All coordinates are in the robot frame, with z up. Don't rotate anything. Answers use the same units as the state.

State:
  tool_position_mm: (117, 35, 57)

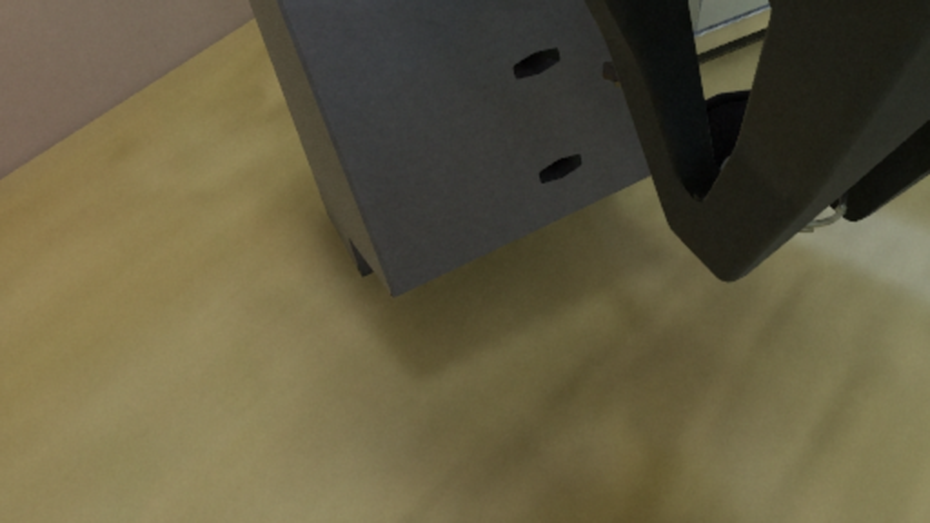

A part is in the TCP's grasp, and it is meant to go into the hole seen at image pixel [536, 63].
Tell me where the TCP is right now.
(117, 35, 57)
